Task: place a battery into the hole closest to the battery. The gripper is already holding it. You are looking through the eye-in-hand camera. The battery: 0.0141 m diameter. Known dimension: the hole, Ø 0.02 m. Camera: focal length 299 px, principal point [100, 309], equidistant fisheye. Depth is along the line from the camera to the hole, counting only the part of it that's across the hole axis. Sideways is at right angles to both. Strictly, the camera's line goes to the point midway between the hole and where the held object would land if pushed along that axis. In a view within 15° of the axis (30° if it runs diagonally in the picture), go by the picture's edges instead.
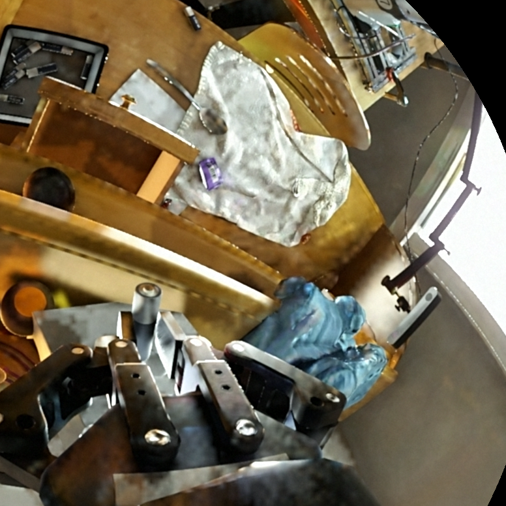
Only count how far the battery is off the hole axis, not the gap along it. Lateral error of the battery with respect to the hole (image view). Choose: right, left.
Left
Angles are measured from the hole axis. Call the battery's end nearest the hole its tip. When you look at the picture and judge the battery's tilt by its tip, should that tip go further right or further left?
The tip should go further left.
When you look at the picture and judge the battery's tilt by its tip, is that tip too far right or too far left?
The tip is too far right.
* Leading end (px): [138, 353]
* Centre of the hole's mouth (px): [154, 363]
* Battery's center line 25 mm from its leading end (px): [143, 324]
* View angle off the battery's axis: 41.3°
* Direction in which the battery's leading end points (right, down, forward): [-0.02, 0.76, 0.65]
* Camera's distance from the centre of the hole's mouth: 19.3 cm
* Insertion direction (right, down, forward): [-0.30, 0.71, 0.64]
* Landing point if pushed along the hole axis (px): [135, 357]
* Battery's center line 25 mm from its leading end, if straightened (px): [155, 326]
